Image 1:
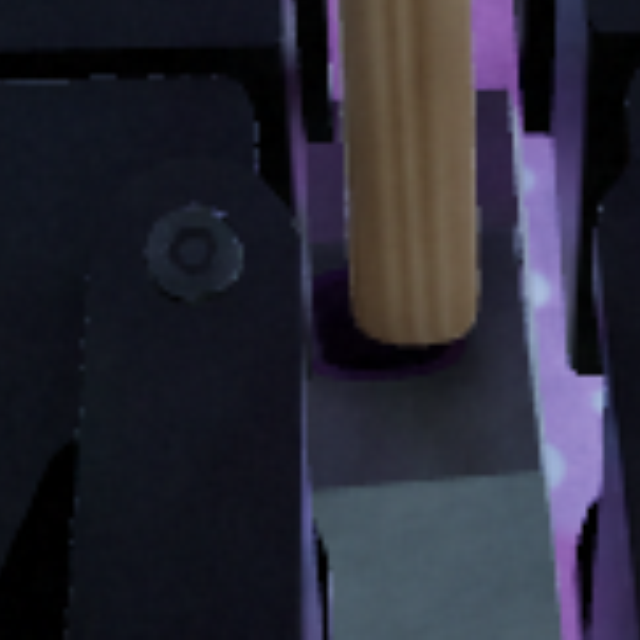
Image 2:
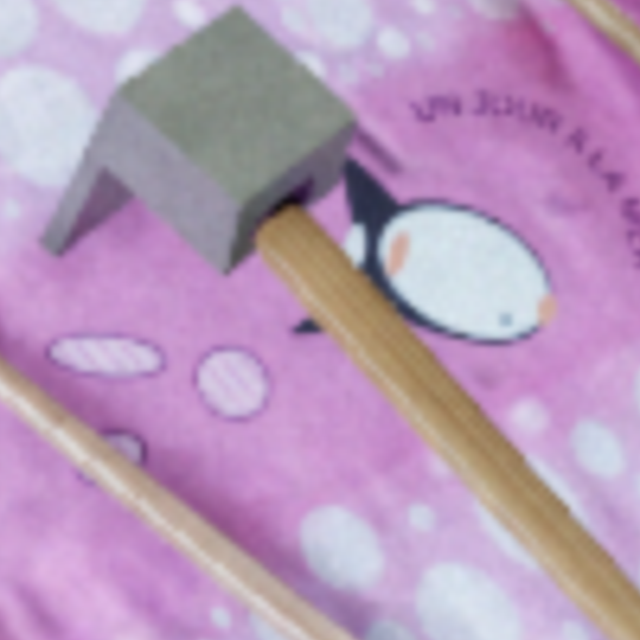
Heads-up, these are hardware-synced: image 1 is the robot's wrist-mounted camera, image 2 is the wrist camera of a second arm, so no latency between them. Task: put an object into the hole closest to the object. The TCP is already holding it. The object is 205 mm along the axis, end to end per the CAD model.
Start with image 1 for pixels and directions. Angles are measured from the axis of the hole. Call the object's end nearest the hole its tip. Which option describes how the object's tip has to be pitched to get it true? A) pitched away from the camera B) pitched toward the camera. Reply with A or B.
A

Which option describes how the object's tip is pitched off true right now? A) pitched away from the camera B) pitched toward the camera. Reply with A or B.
B

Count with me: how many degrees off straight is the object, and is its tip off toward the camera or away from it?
5 degrees, toward the camera.

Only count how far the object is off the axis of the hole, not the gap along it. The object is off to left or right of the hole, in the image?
Right

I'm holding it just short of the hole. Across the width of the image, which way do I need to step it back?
To the left.

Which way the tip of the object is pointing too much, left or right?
It points too much to the left.

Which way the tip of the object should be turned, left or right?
It should be turned to the right.

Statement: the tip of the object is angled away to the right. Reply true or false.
false
